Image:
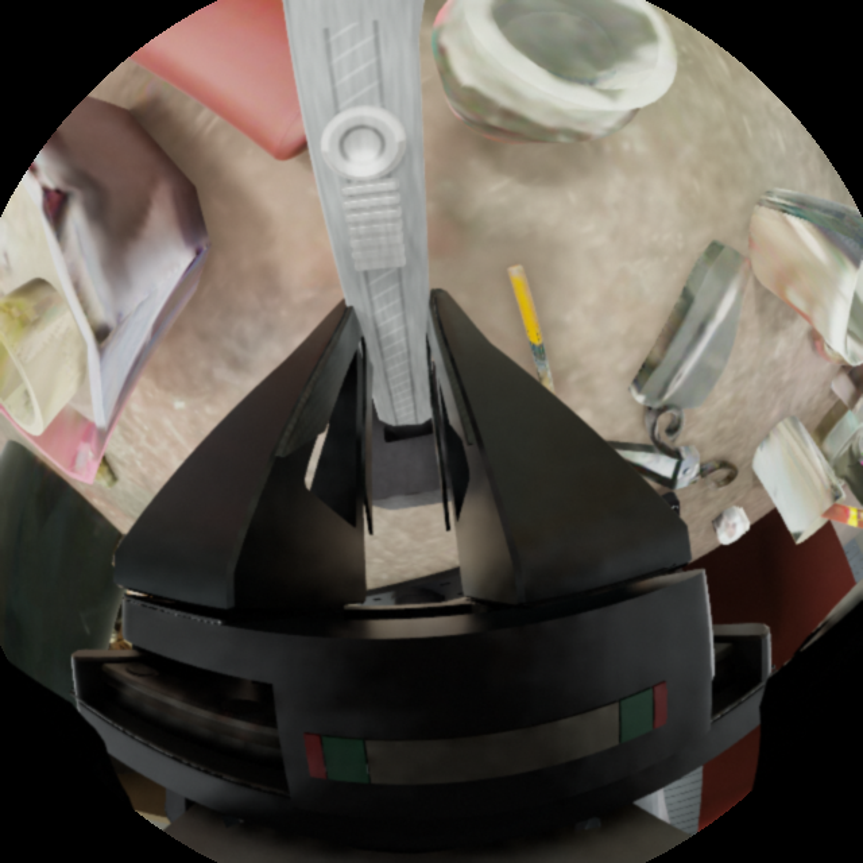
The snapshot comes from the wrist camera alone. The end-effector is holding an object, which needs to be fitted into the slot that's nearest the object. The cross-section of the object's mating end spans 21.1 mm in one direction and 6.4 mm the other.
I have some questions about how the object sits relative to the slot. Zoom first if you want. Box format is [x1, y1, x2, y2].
[230, 240, 510, 520]
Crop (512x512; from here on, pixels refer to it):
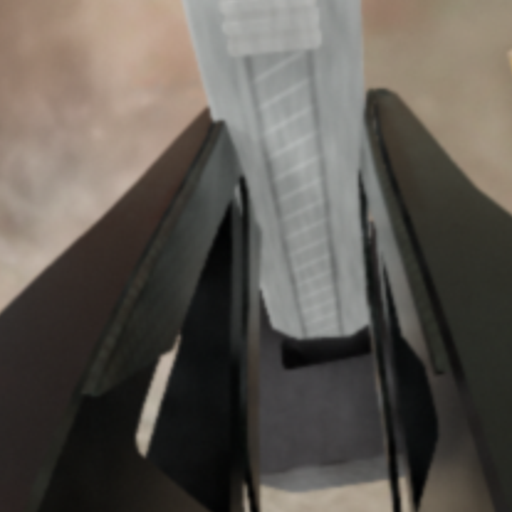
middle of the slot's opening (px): [328, 345]
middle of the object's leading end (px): [323, 327]
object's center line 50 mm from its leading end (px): [297, 153]
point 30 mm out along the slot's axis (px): [277, 292]
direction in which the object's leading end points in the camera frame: [0.02, 0.49, 0.87]
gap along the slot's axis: 3.3 mm
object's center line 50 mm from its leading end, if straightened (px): [218, 212]
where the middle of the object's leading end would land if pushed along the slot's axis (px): [328, 332]
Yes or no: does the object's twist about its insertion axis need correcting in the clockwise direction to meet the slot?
No
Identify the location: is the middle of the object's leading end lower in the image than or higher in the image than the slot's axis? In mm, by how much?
higher, 3.1 mm
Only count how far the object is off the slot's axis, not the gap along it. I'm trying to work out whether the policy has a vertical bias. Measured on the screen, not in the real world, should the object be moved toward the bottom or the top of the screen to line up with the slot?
Bottom
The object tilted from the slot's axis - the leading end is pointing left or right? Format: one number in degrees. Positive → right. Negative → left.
-13
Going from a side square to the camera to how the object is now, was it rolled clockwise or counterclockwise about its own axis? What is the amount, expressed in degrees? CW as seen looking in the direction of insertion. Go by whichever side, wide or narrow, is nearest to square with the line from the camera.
clockwise, 6°
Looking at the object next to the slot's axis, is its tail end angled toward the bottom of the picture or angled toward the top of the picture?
up
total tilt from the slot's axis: 17°
